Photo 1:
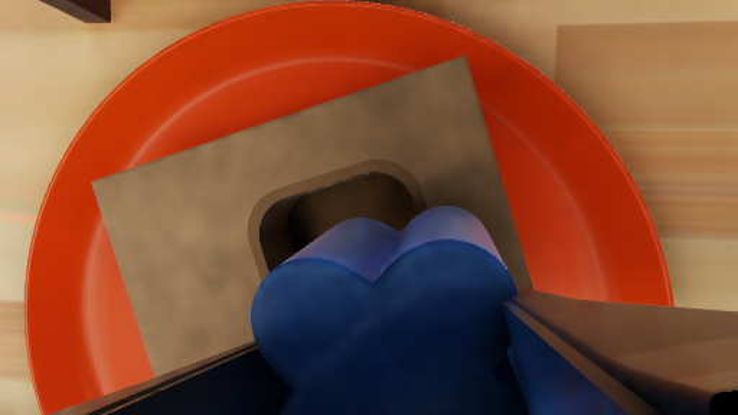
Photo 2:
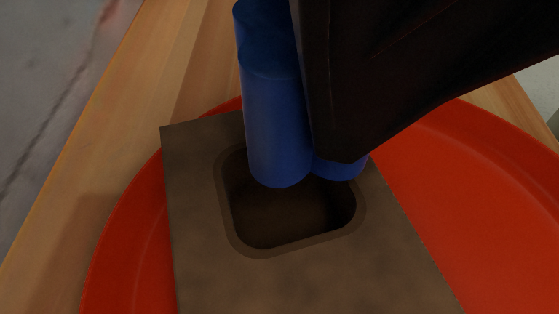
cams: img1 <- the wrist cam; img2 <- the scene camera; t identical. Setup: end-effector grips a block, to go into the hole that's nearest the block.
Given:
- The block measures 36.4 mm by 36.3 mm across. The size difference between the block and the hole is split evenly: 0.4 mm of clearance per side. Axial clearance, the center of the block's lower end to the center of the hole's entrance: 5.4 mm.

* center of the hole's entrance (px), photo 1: [347, 263]
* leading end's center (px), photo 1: [408, 295]
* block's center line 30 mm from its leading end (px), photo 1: [395, 352]
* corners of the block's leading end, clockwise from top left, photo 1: [313, 222], [484, 200], [506, 369], [339, 382]
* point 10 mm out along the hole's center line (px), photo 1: [337, 273]
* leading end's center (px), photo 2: [301, 138]
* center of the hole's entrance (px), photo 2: [285, 184]
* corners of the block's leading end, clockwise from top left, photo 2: [242, 104], [341, 95], [373, 178], [251, 192]
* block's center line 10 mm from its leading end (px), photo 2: [304, 116]
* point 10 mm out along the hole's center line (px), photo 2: [285, 165]
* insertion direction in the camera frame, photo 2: [0.02, 0.62, 0.79]
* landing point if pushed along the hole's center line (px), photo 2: [301, 148]
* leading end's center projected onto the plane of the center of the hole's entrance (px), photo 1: [410, 288]
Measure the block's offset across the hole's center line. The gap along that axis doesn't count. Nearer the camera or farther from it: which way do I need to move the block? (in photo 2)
Nearer the camera.
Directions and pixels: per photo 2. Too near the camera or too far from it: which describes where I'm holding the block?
Too far from it.
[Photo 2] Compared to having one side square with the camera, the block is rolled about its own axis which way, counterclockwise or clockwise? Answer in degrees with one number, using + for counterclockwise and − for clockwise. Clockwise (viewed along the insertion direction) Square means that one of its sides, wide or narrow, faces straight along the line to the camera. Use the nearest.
15
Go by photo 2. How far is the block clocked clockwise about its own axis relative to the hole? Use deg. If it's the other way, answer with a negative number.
9
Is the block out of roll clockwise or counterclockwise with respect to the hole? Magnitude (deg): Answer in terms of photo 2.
clockwise, 9°
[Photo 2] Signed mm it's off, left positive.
-5 mm
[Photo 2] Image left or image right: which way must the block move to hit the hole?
Image left
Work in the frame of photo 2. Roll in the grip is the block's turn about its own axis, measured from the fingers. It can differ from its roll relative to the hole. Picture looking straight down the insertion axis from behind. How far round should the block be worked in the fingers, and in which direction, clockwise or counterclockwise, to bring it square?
6° counterclockwise
